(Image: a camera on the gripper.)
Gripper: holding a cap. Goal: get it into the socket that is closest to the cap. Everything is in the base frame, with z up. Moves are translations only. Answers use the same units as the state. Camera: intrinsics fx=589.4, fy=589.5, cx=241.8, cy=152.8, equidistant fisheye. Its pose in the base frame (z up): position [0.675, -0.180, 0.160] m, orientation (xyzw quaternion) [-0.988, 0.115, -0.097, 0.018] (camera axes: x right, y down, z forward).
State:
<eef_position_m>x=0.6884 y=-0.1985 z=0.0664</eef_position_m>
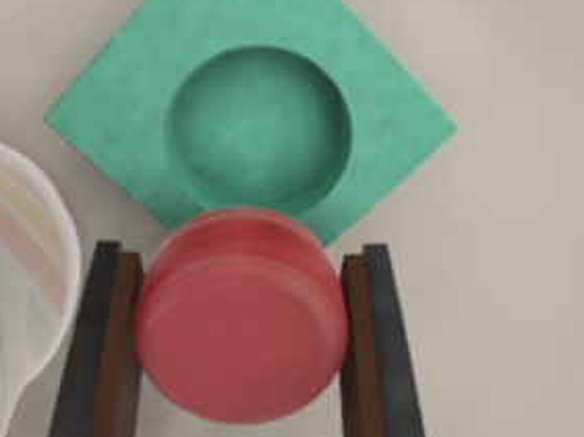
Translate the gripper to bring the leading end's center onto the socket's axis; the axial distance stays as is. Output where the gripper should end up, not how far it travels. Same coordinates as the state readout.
x=0.6941 y=-0.1786 z=0.0756
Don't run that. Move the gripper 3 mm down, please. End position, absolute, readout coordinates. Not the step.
x=0.6884 y=-0.1985 z=0.0634
